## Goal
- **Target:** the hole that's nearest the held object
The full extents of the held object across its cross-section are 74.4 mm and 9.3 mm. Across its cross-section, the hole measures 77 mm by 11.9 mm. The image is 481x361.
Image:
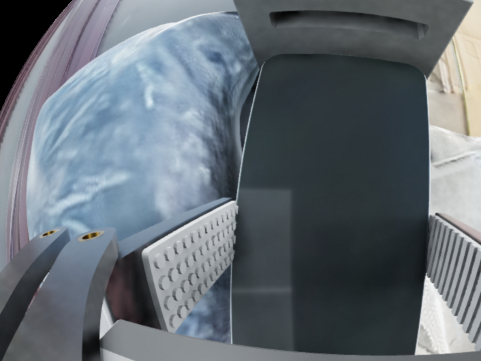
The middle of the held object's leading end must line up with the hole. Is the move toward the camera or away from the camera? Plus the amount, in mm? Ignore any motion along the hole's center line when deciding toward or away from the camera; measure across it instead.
7.1 mm toward
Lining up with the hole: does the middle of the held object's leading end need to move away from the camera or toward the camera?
toward
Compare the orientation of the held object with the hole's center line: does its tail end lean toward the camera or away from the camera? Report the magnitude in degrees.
0 degrees
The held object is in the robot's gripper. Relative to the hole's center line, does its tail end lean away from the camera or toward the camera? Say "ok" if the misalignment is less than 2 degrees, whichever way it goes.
ok
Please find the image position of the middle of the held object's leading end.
(345, 59)
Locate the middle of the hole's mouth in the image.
(349, 20)
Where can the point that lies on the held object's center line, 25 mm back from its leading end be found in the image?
(341, 101)
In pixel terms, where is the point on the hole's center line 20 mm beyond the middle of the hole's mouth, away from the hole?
(346, 45)
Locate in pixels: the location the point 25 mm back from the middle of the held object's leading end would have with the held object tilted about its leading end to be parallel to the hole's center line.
(341, 101)
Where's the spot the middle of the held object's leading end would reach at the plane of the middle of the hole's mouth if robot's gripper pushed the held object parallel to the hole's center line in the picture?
(348, 30)
